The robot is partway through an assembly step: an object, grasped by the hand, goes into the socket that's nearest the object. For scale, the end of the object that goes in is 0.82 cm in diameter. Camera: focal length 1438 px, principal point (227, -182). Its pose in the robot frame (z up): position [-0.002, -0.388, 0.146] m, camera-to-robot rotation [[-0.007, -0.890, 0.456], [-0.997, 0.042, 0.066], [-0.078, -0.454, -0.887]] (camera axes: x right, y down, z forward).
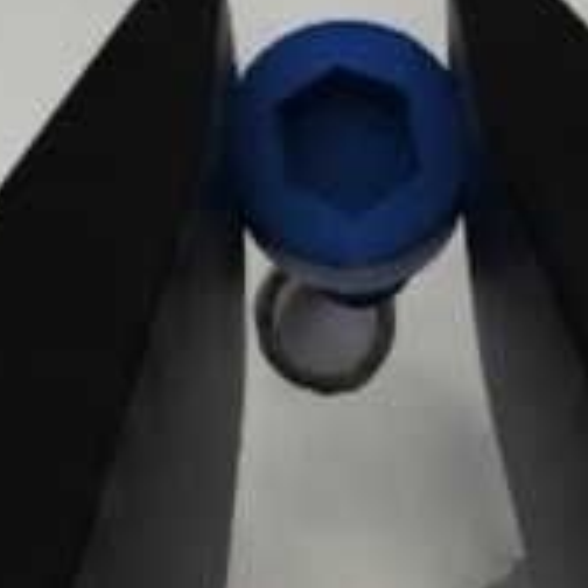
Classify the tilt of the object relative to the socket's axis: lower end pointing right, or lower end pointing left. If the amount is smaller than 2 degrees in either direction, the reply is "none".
none
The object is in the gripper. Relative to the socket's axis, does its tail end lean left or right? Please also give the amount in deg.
1 degree left
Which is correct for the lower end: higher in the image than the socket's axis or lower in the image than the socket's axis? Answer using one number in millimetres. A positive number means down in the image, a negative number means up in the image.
-0.2
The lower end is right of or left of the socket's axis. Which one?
Right
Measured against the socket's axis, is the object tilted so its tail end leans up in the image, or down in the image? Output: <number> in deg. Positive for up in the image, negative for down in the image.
0
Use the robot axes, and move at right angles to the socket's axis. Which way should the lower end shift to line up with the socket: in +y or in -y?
+y
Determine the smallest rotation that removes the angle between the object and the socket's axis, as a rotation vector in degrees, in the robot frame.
[1, 0, 0]
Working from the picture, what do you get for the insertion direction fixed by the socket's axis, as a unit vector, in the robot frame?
[0.00, 0.00, -1.00]
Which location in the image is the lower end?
(357, 245)
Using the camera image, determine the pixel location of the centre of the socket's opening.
(324, 316)
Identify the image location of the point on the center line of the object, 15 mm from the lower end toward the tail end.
(351, 194)
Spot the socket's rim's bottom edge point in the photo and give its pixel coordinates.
(326, 372)
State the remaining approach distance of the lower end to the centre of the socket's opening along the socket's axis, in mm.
Unclear when looking along the axis: roughly 29 to 43 mm. A side view would settle it.
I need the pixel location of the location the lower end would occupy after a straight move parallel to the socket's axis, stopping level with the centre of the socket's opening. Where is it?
(356, 313)
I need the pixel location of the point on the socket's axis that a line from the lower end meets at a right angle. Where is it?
(316, 249)
